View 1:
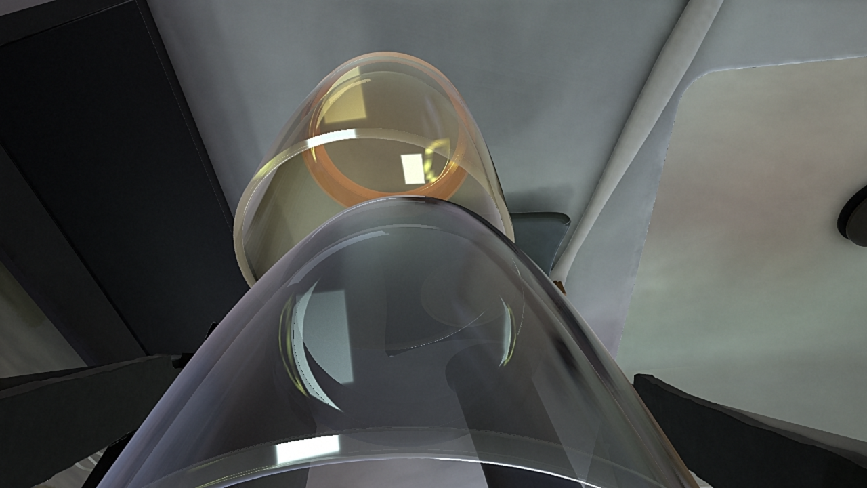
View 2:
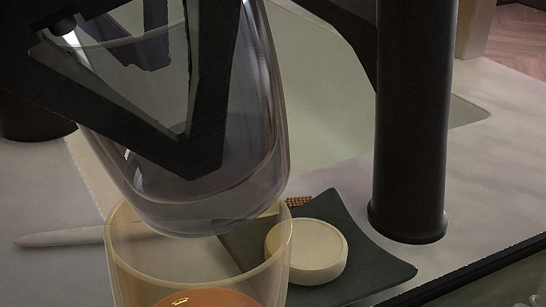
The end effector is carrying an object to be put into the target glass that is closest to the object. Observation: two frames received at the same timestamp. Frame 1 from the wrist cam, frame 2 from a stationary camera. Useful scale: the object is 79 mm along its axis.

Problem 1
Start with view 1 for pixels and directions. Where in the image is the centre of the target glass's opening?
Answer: (376, 260)

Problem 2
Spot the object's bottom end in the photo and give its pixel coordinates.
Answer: (408, 311)

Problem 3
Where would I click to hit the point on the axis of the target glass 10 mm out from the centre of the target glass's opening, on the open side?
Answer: (374, 286)

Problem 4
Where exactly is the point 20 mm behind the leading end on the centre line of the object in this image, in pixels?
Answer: (407, 358)

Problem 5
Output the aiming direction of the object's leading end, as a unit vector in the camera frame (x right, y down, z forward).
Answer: [-0.04, -0.36, 0.93]

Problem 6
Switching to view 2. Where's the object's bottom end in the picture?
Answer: (214, 183)

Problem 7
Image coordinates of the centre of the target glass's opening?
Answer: (199, 219)

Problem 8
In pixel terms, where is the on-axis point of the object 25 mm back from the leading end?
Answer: (195, 131)

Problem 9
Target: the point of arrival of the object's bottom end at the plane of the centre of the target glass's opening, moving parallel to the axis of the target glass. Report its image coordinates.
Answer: (214, 203)

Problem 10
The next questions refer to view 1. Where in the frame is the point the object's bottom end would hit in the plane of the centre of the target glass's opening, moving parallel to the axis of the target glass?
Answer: (408, 285)

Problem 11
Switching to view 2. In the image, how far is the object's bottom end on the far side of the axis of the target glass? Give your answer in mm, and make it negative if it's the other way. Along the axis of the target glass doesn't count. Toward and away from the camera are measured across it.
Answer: 10.4

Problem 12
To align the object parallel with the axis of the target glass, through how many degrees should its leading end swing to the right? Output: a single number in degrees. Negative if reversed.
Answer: -15

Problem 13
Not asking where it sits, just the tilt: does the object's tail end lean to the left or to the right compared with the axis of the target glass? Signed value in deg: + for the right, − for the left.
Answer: -15

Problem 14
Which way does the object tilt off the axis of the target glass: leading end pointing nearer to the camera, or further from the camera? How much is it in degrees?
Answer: further, 5 degrees

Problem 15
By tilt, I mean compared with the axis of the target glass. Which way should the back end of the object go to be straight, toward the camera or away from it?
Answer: Away from the camera, by 5°.

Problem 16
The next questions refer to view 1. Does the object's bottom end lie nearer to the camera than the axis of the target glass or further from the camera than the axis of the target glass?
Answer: further
